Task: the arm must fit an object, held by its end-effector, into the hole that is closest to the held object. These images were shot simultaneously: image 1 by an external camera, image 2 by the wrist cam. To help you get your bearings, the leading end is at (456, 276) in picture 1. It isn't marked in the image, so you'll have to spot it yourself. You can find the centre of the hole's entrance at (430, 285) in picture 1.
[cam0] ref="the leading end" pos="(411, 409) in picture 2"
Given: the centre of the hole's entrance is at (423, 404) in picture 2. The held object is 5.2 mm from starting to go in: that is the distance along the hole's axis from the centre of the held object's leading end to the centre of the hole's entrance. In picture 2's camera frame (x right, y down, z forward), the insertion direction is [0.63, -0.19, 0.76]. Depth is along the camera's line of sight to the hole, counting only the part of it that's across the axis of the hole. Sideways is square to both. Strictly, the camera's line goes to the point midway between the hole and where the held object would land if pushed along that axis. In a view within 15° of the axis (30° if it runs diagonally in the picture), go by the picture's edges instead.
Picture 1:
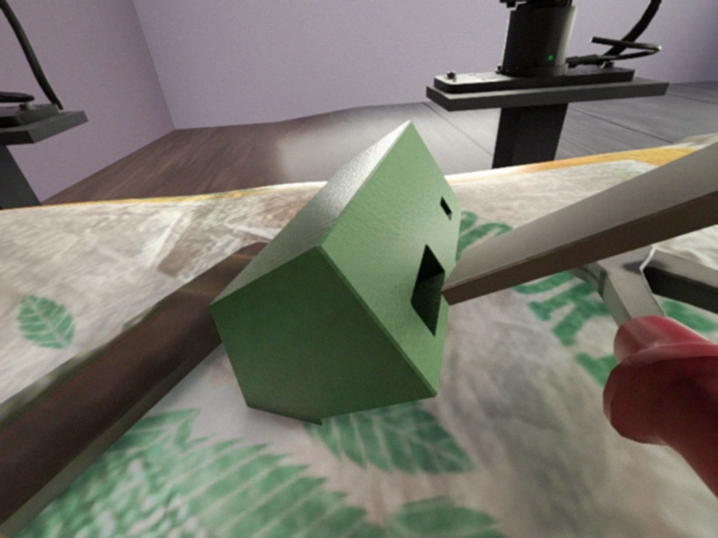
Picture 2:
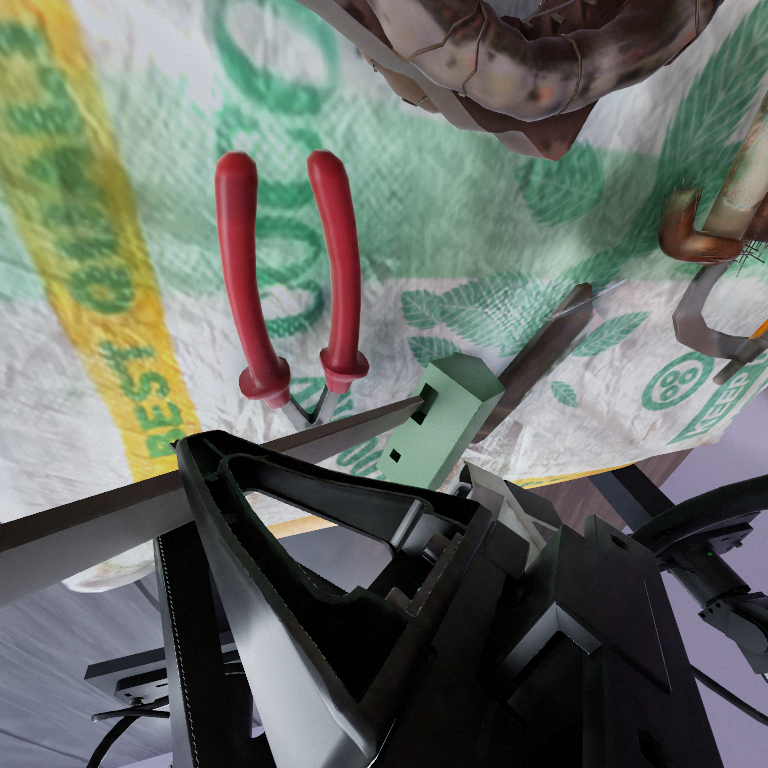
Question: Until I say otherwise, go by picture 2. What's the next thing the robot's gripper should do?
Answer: Tilt the object's back end 11.4° further from the camera, pivoting on its leading end. Roll it 9.0° anticlockwise, as seen from its back end. Move the object 6 mm nearer to the camera. Then slide it straight in.
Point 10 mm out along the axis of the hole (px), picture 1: (467, 271)
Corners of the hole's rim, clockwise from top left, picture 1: (426, 242), (445, 271), (434, 337), (409, 303)
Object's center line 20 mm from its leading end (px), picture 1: (533, 247)
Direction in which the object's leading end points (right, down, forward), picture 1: [-0.65, 0.33, 0.69]
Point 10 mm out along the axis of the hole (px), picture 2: (414, 408)
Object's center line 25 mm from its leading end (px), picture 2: (392, 416)
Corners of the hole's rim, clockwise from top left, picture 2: (425, 382), (439, 393), (420, 426), (408, 415)
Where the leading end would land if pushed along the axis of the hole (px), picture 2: (416, 407)
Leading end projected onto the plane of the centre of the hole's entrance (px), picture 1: (438, 283)
